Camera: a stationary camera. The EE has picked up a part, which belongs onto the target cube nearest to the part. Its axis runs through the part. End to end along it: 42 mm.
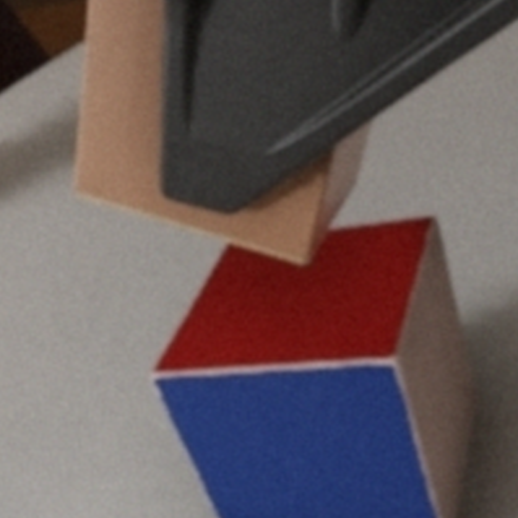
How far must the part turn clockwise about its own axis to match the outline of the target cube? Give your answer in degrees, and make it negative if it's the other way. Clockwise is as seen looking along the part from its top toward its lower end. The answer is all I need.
1

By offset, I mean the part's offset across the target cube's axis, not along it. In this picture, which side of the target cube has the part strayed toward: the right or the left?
It has strayed toward the left.

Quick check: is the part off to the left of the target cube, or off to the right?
It's off to the left.

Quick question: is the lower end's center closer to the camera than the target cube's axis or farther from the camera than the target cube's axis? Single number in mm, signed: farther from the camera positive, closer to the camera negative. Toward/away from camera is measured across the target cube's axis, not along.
16.1

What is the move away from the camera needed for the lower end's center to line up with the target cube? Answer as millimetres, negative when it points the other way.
-16.1

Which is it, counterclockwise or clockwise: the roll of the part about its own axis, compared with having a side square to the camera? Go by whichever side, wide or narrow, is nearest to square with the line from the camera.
Clockwise

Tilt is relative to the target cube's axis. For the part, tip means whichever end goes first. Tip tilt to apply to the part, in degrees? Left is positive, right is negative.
-28°
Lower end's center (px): (227, 194)
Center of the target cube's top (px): (298, 290)
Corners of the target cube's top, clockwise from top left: (225, 240), (438, 212), (398, 360), (145, 376)
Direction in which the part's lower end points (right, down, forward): [-0.18, 0.83, 0.54]
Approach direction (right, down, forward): [0.31, 0.78, 0.55]
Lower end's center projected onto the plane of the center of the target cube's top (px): (250, 259)
